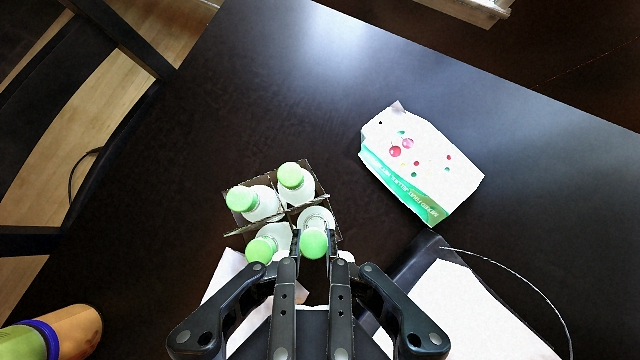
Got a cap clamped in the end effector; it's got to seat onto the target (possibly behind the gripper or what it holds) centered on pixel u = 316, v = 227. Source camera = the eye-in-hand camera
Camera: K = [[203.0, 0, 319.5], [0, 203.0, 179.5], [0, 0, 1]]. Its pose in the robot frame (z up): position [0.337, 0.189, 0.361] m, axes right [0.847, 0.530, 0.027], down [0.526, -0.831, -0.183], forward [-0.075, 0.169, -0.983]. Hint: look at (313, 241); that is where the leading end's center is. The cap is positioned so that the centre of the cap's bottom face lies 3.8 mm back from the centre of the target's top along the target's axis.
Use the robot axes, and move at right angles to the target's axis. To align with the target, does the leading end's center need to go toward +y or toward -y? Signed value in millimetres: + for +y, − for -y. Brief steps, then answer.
Move to the right ≈ 3.0 mm, along [0.85, 0.53, 0.00]
Move toward the bottom of the picture ≈ -12.2 mm, along [0.53, -0.85, 0.00]
y: 3.0 × 0.53 + -12.2 × -0.85 = 12.0 mm
Final answer: 12.0
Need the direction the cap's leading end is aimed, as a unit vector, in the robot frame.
[0.01, -0.01, -1.00]
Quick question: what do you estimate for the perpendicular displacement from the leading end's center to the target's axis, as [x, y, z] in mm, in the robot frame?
[-3.9, 11.9, 0.0]
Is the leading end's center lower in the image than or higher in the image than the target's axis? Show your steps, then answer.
Leading end at (313, 241), target at (316, 227)
Gap along the axis ≈ 3.8 mm
Pushed straight on, it lands at (313, 241)
Its miss has a component of 13.4 px toward the bottom of the picture
Scale that way ≈ 1.1 px/mm
Offset = 13.4 / 1.1 = 12.2 mm
Final answer: Lower
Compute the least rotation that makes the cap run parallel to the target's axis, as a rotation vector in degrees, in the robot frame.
[1, 0, 0]
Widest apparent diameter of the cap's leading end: 29 px
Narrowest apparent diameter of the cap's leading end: 28 px
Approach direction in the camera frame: [-0.03, 0.18, 0.98]
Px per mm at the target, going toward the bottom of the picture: 1.1
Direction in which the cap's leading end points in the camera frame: [-0.03, 0.20, 0.98]
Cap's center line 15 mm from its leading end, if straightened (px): (313, 243)
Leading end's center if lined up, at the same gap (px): (316, 227)
